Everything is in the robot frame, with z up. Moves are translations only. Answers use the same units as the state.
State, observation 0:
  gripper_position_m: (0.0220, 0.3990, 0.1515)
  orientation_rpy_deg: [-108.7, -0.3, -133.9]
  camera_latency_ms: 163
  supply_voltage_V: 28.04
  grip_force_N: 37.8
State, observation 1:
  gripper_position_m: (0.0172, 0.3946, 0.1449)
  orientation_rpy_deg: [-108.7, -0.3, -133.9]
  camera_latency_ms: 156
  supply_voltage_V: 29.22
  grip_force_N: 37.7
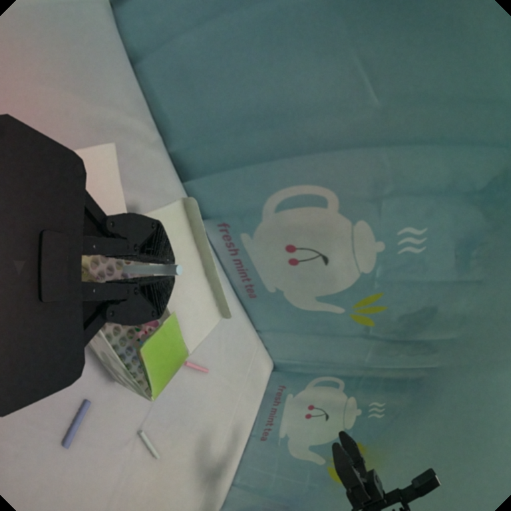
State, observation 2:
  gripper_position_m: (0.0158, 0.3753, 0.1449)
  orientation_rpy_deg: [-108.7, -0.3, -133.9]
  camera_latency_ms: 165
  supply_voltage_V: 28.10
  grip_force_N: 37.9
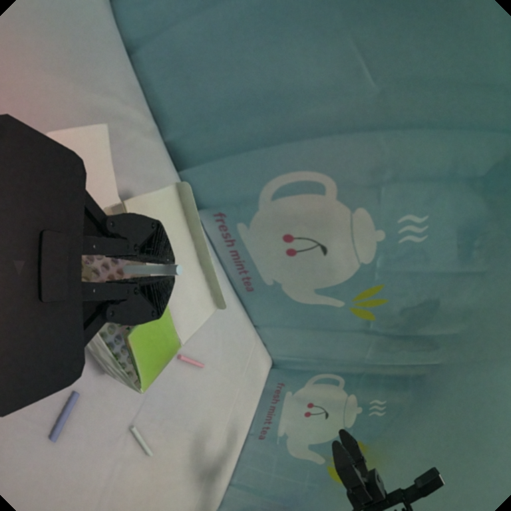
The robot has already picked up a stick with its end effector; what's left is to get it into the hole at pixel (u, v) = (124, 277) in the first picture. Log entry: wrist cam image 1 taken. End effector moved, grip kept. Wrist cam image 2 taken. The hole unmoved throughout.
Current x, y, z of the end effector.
(0.0158, 0.3753, 0.1449)
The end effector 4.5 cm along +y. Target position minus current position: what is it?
(0.0000, 0.0450, 0.0000)
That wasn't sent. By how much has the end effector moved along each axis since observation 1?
(-0.0014, -0.0193, 0.0000)
